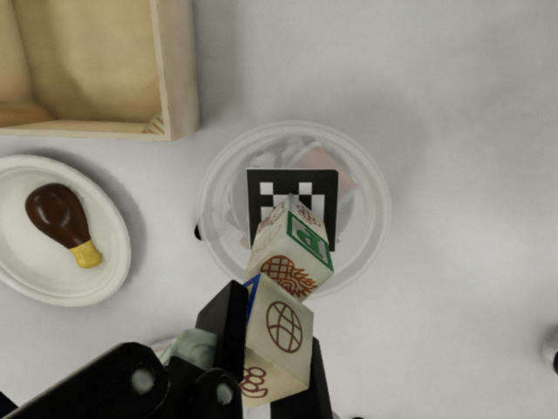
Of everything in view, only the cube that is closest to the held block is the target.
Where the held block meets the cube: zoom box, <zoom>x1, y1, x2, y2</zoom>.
<zoom>170, 180, 390, 400</zoom>
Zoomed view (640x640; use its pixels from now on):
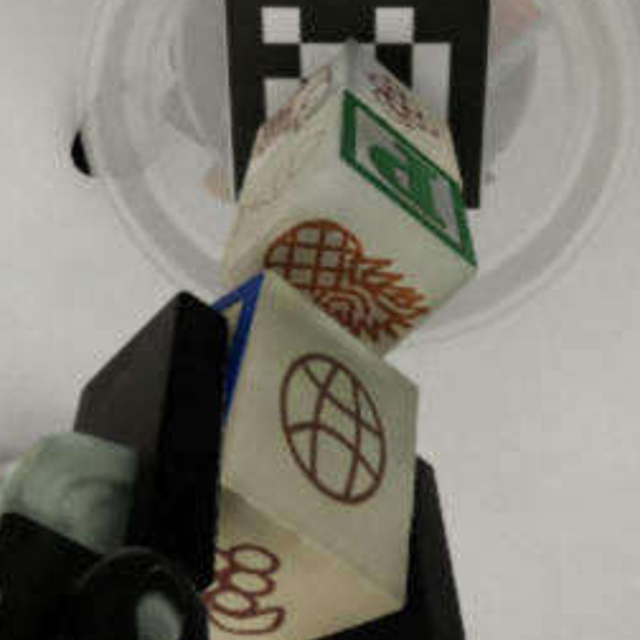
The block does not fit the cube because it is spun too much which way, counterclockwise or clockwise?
clockwise
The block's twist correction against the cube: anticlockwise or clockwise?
The twist correction is anticlockwise.
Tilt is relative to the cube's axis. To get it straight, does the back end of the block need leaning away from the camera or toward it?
Toward the camera
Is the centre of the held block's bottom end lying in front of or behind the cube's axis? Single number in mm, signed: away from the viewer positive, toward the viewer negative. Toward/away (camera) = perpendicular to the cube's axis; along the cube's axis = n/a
5.1
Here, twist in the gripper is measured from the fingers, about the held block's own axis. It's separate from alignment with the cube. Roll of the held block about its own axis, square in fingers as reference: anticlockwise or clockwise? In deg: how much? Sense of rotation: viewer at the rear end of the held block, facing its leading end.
3° clockwise
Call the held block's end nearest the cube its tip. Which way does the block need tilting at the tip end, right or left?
Left
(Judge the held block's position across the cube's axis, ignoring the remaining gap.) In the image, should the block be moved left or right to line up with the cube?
Right
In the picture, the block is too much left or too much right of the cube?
Too much left
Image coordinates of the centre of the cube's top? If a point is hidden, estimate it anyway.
[346, 277]
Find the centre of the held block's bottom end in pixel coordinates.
[272, 370]
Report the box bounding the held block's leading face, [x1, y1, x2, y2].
[128, 263, 422, 458]
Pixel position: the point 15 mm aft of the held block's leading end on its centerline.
[251, 467]
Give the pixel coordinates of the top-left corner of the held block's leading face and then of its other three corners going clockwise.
[128, 353], [267, 263], [422, 387], [277, 458]
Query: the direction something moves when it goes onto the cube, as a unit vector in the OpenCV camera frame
[0.05, -0.36, 0.93]
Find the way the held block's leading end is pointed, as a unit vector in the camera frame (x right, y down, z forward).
[0.14, -0.56, 0.82]
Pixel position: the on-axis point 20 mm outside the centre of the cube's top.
[343, 360]
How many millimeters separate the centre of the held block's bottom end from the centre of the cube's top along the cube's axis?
17.0 mm
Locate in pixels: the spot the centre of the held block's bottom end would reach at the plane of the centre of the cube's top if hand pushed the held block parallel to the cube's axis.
[283, 299]
